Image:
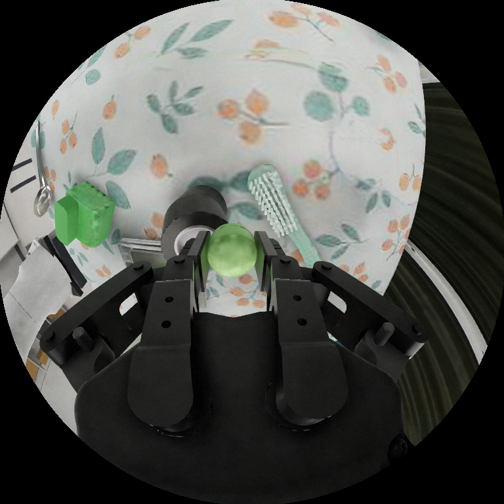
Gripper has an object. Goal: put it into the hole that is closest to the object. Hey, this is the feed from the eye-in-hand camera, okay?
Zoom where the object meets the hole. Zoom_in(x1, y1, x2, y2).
zoom_in(150, 140, 310, 300)
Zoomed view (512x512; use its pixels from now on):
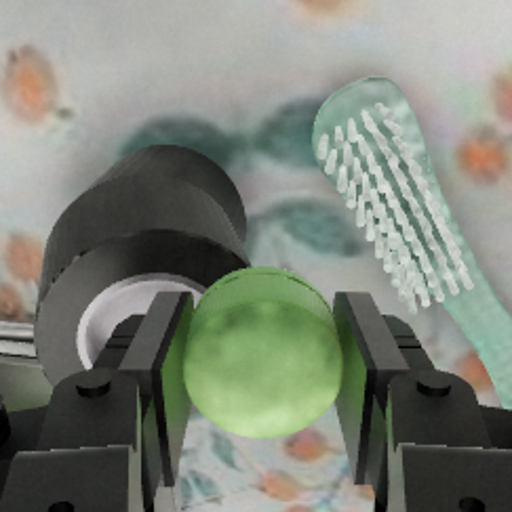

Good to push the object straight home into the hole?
No. Swing the object's back end 11.9° right and 13.7° away from the camera, pivoting on its leading end. Shift the object 24 mm left and 6 mm away from the camera. Then slide it straight in.

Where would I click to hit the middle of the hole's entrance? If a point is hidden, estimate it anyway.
[153, 339]

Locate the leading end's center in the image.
[262, 334]

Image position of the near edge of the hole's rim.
[133, 283]

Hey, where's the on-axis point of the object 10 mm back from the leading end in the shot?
[263, 358]

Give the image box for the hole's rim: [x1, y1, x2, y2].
[84, 280, 219, 391]

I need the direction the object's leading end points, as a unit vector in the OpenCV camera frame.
[-0.11, -0.48, 0.87]

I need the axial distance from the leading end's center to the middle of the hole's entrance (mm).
18

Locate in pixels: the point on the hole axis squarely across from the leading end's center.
[162, 389]

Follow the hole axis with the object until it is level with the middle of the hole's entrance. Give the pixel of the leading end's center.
[243, 290]
